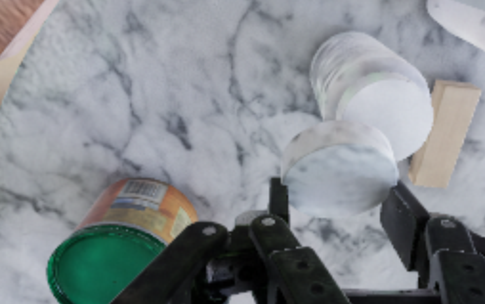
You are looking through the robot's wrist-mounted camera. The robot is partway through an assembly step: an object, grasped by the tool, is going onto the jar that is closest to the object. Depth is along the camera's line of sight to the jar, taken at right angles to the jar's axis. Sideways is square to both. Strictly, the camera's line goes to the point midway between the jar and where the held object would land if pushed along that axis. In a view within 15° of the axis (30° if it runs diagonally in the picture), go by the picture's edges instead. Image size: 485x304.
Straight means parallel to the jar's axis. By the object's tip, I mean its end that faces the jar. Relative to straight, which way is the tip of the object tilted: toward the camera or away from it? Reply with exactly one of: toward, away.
toward
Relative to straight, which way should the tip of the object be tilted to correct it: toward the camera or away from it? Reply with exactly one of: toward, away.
away
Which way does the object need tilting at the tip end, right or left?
Left
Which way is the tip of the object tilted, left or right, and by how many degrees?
Right, 9 degrees
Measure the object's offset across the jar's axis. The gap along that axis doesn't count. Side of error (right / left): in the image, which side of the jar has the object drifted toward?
Left
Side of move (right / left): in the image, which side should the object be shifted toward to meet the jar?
Right
